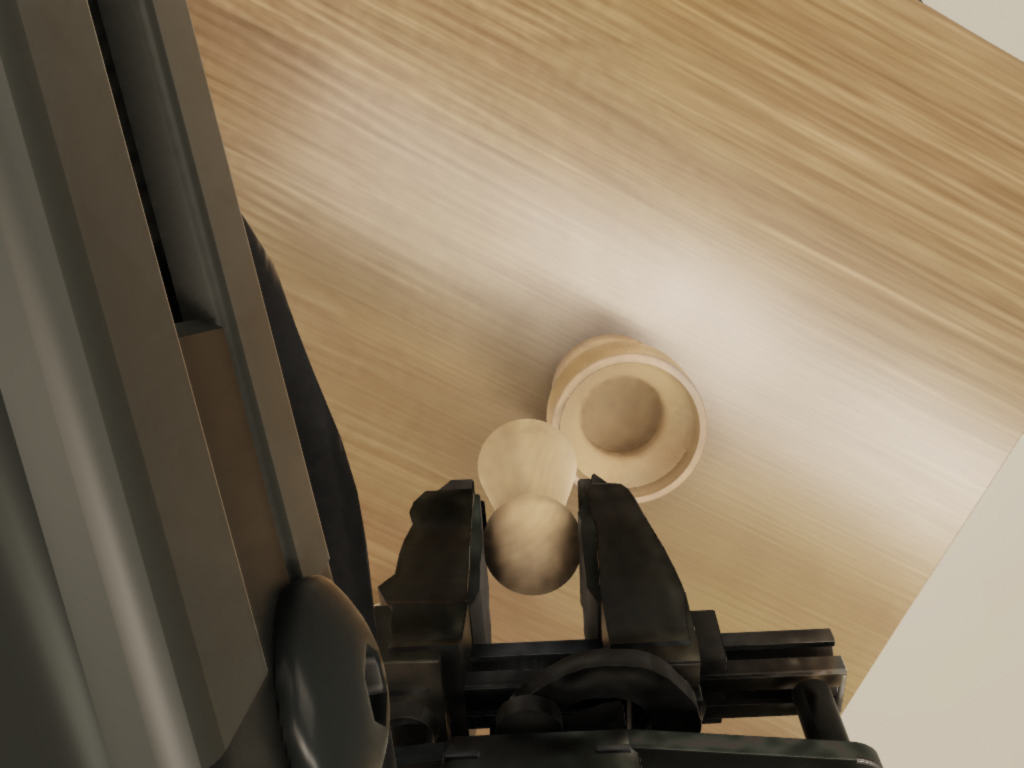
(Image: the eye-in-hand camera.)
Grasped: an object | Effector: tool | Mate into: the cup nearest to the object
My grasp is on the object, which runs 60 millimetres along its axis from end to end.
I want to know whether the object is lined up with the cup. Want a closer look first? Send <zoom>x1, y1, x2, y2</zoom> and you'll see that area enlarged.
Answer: <zoom>200, 148, 820, 768</zoom>
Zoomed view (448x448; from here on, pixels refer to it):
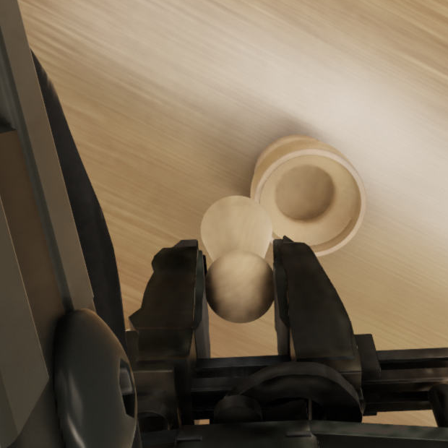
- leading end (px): [236, 229]
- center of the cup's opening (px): [310, 204]
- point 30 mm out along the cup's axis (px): [319, 225]
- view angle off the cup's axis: 16.7°
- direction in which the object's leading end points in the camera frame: [-0.01, -0.23, 0.97]
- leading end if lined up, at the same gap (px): [326, 240]
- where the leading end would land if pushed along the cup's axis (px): [234, 195]
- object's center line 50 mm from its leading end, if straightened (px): [239, 283]

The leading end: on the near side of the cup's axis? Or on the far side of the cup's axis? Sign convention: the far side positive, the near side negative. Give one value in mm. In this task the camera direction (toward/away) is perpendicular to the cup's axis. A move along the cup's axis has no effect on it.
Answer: -12.0

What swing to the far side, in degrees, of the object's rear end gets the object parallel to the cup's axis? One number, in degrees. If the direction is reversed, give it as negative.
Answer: -1.2

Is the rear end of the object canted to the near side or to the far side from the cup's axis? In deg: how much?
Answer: far side, 1.2°
